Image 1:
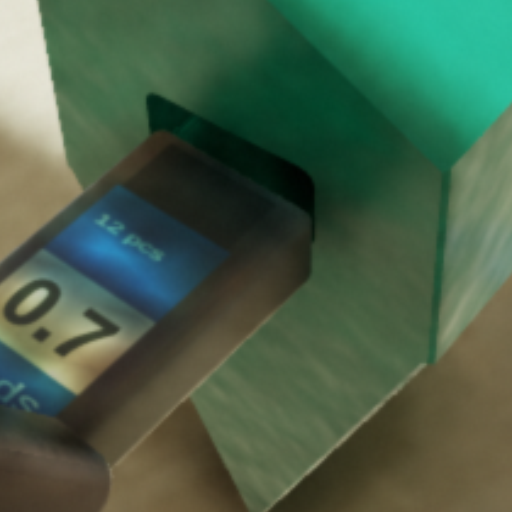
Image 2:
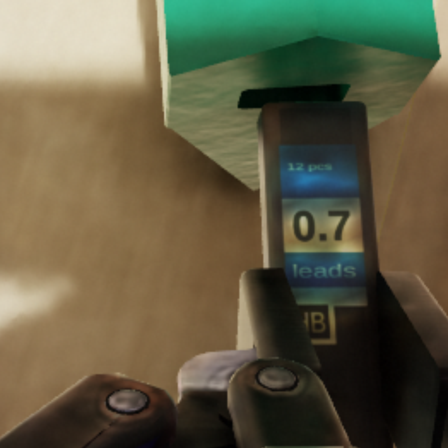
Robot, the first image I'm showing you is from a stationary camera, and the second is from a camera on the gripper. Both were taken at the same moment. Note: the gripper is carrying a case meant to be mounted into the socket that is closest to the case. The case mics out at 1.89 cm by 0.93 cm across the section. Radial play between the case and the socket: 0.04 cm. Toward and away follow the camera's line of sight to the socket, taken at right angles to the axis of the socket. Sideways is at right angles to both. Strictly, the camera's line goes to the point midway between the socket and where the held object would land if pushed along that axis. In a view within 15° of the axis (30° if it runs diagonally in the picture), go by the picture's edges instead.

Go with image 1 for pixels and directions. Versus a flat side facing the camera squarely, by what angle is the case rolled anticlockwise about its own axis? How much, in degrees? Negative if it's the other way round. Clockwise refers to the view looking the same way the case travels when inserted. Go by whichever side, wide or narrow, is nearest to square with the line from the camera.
32
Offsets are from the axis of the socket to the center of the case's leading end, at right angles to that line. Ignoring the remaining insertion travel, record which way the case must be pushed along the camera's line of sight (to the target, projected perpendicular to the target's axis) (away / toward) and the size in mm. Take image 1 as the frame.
Away, 1.5 mm
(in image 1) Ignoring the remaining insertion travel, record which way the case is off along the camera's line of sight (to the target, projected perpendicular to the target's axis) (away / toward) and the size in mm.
Toward, 1.5 mm
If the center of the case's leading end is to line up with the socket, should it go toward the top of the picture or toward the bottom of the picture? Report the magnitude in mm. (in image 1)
up, 2.6 mm
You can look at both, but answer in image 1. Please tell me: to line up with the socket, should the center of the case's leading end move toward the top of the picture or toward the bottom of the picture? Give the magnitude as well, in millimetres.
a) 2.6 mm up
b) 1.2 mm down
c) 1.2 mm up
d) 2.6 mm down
a
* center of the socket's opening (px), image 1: [229, 168]
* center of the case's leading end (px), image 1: [238, 198]
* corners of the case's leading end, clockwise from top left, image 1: [159, 118], [318, 210], [318, 278], [166, 186]
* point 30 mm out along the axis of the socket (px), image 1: [16, 376]
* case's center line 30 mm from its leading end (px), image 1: [10, 403]
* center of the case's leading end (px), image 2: [310, 108]
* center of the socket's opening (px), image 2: [292, 96]
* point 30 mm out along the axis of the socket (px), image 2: [309, 256]
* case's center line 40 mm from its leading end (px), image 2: [323, 326]
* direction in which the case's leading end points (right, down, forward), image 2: [0.00, -0.96, 0.27]
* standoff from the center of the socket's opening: 2.5 mm
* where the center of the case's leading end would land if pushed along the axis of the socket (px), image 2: [308, 95]
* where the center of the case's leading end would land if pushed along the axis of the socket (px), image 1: [254, 182]
